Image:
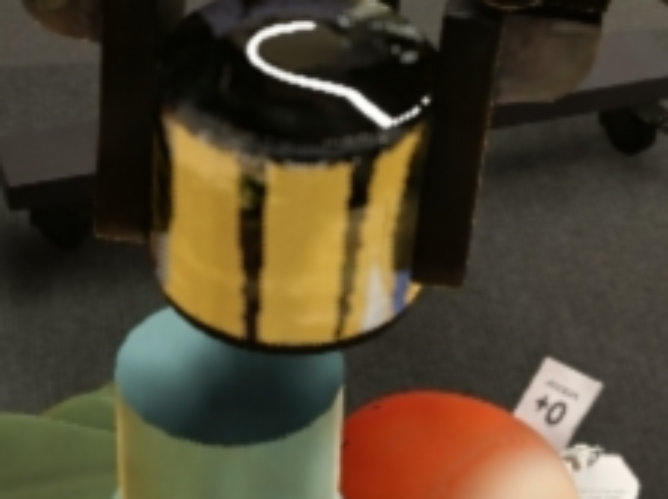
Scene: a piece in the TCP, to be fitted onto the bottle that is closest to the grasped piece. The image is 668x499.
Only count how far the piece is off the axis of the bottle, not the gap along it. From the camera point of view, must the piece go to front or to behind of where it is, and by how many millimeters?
To front, 4.6 mm

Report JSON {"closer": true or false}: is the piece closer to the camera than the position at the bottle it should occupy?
{"closer": false}

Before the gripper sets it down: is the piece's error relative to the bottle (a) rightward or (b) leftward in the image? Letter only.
a
